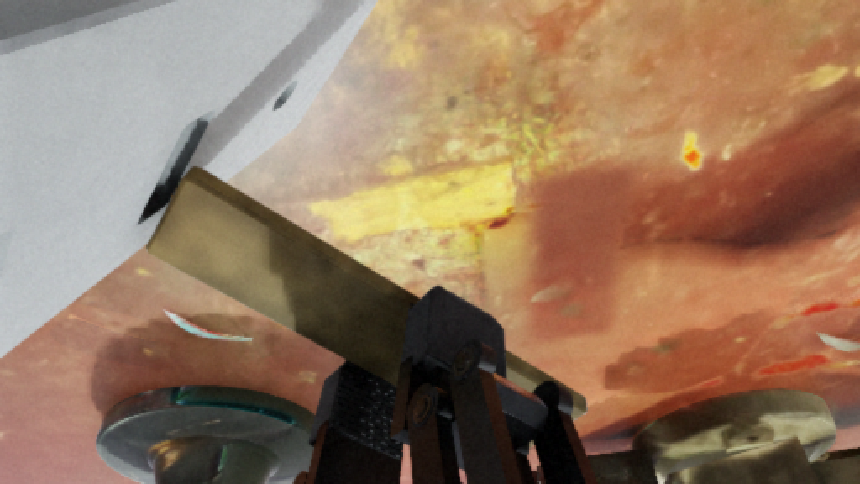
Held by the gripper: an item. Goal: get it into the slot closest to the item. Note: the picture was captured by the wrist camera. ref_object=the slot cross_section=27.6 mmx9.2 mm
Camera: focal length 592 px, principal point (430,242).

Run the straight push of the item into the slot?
No. Tilt the item's rear end 8° toward the bottom of the picture and 8° to the near side, pivoting on its leading end. Roll it 3° counterclockwise, as seen from its rear end. Shift the item 6 mm toward the top of the picture and 4 mm to the near side. Then guide it straight in.

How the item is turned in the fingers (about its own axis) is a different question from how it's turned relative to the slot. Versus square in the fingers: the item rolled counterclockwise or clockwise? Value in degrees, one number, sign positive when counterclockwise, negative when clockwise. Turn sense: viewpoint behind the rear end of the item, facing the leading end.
-2

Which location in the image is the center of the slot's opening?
(174,169)

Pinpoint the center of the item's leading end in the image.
(167,208)

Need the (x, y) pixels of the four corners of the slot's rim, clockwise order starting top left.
(184,126), (217,106), (167,204), (135,228)

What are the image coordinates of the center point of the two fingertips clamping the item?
(410,337)

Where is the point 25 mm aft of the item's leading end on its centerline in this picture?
(286,275)

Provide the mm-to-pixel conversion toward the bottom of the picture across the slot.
5.7

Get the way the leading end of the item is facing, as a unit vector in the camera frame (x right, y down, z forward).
[-0.81, -0.51, -0.30]

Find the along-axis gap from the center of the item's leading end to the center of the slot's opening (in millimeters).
3

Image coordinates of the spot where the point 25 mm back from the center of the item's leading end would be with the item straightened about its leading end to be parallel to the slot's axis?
(275,292)

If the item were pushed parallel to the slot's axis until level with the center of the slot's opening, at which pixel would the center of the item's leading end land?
(155,199)
